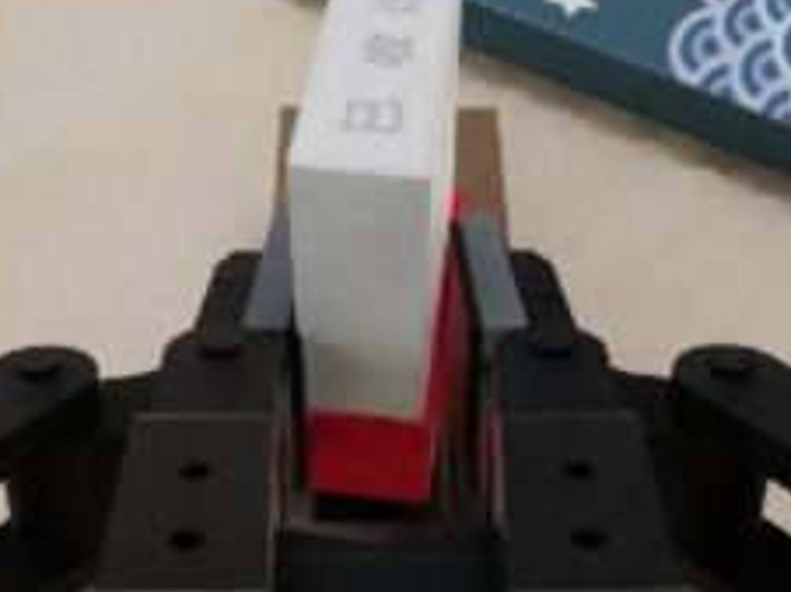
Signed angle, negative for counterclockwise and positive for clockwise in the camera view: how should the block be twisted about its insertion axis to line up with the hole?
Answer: -8°
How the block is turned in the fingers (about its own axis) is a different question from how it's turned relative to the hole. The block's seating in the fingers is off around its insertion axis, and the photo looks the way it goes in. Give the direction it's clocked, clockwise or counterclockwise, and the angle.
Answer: clockwise, 8°
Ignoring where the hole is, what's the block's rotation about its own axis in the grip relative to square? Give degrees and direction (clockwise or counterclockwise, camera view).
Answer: 8° clockwise
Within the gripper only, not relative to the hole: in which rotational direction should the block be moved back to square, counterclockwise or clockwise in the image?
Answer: Counterclockwise
